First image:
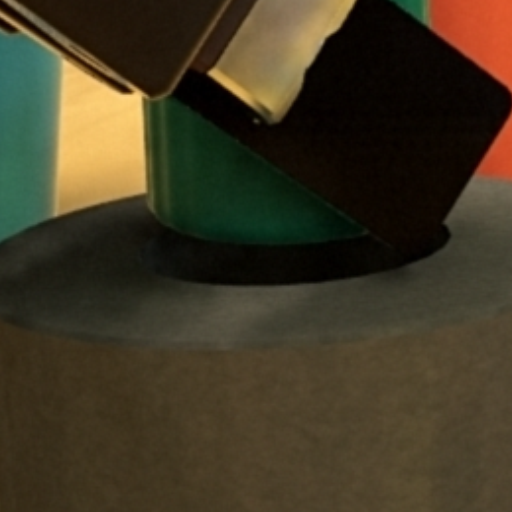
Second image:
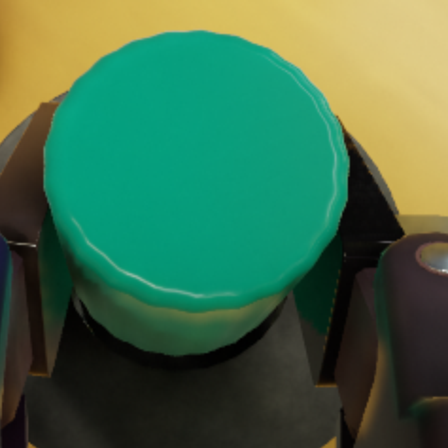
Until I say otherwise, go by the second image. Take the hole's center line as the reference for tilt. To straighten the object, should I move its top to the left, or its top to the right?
Top to the left
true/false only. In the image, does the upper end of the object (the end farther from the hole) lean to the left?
false
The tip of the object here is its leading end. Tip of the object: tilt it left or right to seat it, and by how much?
Right by 3°
